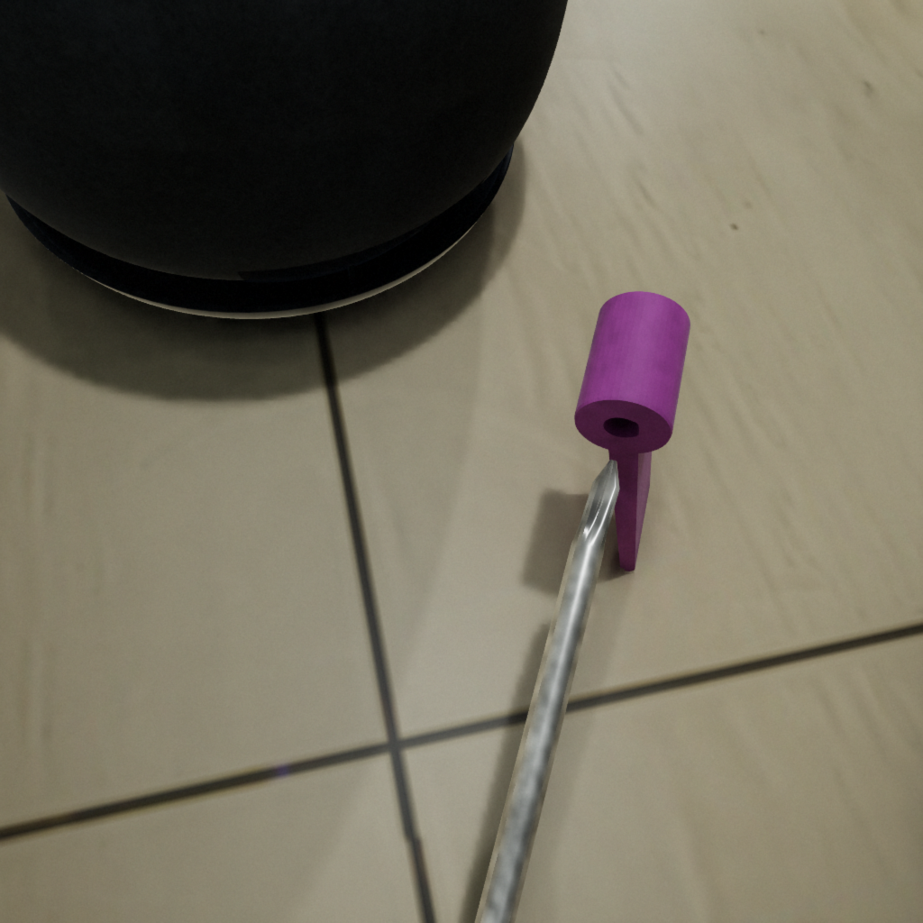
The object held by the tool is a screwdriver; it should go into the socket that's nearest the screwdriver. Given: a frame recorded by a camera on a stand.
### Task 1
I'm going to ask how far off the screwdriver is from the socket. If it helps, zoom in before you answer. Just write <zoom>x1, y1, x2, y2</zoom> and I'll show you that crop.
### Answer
<zoom>490, 400, 710, 620</zoom>
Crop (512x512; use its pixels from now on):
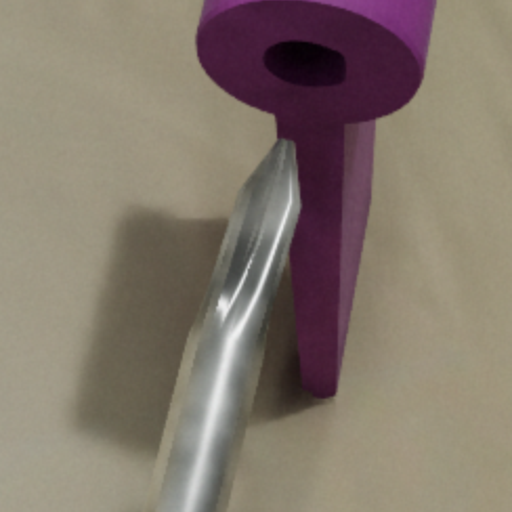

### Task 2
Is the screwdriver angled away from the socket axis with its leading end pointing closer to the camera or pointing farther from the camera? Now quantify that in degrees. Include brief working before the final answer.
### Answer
If it were straight, the screwdriver would be seen about 60° from end-on
It's seen about 72° from end-on
Its tail end leans 72 - 60 = 12° farther from the camera, so its leading end points closer to the camera
So: 12° closer

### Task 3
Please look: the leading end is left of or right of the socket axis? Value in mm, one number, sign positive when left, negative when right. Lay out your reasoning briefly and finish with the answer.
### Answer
Leading end at (285, 141), socket at (306, 64)
Gap along the axis ≈ 7.0 mm
Pushed straight in, it lands at (301, 63)
Its miss has a component of 5.1 px left
Scale that way ≈ 13.41 px/mm
Offset = 5.1 / 13.41 = 0.4 mm
So: 0.4

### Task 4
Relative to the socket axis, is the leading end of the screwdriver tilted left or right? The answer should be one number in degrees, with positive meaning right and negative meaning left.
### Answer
2
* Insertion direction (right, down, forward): [0.26, -0.85, 0.46]
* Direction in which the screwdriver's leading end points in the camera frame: [0.28, -0.92, 0.26]
